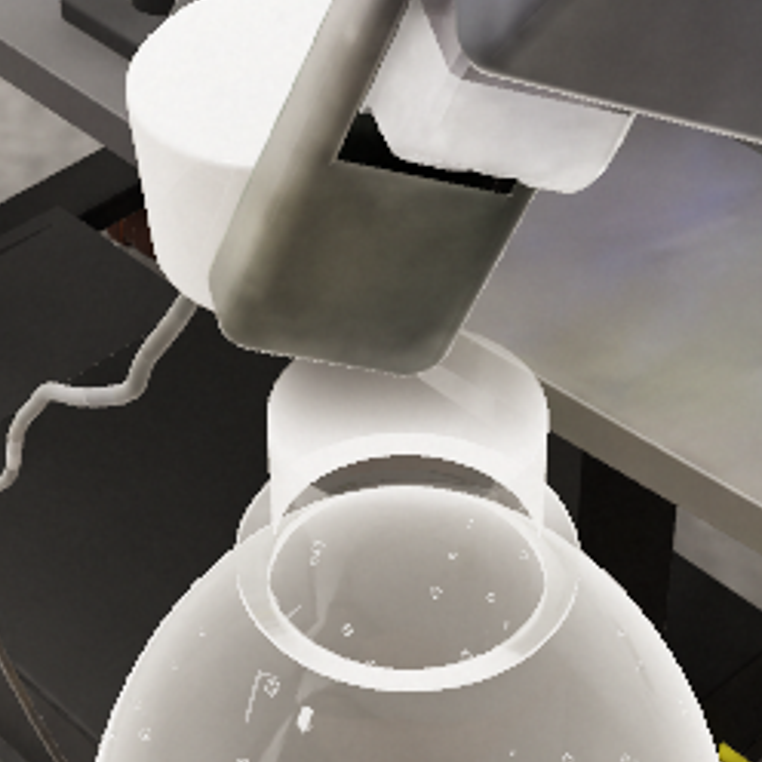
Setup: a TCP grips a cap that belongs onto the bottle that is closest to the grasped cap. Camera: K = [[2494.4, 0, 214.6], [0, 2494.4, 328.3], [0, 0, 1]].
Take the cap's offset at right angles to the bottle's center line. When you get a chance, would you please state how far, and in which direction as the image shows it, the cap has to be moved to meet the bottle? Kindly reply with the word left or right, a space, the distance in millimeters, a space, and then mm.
right 9 mm
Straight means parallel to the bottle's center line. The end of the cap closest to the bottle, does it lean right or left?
It leans right.
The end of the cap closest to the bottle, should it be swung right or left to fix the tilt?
It should be swung left.
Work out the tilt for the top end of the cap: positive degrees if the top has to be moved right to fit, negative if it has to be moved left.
+4°
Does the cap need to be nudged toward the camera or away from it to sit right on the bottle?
Toward it
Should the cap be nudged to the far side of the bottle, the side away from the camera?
No
